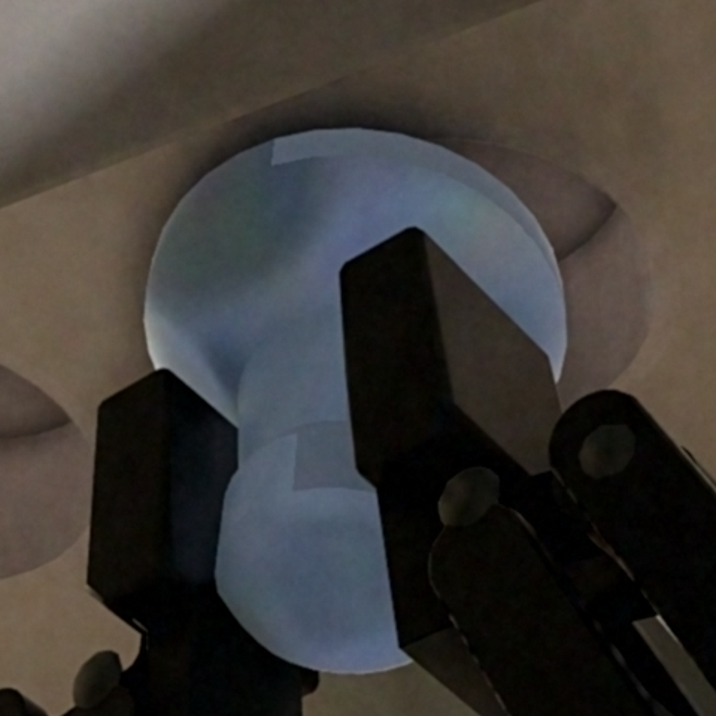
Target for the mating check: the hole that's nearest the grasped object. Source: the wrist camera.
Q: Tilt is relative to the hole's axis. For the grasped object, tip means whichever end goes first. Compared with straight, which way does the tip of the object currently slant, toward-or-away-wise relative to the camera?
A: Away from the camera

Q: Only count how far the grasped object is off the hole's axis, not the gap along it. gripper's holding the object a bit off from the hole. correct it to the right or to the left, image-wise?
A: to the right

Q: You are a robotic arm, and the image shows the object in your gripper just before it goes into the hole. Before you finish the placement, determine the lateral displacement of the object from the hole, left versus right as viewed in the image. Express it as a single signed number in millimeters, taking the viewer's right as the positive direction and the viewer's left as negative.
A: -8.0 mm

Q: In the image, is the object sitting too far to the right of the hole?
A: No

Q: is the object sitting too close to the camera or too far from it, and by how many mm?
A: too close to the camera, 3.4 mm

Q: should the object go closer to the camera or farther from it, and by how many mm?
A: farther from the camera, 3.4 mm

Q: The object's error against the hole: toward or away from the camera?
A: Toward
